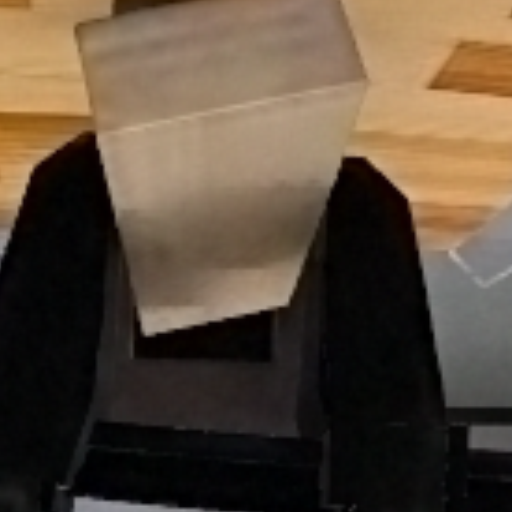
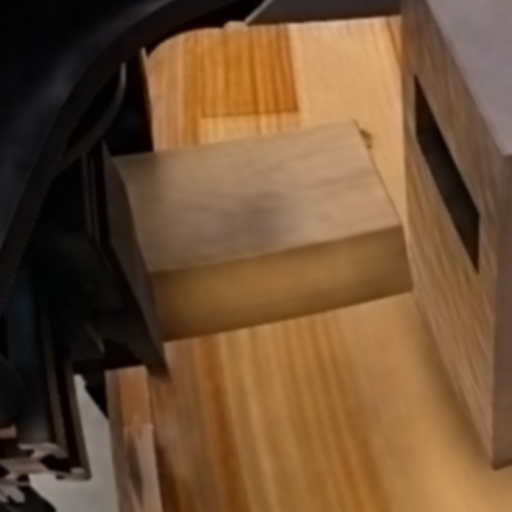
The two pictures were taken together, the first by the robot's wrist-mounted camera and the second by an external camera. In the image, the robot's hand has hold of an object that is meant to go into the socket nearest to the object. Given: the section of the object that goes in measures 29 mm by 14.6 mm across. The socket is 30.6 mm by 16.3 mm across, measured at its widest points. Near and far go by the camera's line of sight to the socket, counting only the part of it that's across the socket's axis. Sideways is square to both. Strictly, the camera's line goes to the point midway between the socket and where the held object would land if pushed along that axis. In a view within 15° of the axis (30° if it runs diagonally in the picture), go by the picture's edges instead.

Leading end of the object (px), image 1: [208, 286]
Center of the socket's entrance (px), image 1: [204, 320]
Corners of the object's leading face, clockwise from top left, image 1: [129, 267], [271, 236], [288, 305], [143, 337]
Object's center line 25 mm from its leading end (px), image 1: [211, 249]
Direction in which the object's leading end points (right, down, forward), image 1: [0.09, 0.27, 0.96]
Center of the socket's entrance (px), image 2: [443, 172]
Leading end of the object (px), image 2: [383, 200]
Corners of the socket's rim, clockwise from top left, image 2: [414, 71], [479, 214], [478, 276], [415, 137]
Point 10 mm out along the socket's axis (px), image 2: [383, 184]
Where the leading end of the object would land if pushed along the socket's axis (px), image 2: [443, 188]
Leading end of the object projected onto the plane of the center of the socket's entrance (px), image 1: [207, 298]

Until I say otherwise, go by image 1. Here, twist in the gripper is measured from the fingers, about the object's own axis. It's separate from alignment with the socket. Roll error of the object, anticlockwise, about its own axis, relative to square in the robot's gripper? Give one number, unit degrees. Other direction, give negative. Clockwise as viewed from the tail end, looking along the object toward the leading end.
17

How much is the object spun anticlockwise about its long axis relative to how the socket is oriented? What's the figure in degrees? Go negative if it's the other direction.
14

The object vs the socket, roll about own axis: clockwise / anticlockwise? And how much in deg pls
14 deg anticlockwise

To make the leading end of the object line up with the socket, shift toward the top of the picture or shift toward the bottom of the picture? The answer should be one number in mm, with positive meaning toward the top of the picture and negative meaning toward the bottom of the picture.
-4.6

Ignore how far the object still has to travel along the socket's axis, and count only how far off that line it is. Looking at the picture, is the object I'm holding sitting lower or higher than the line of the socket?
higher
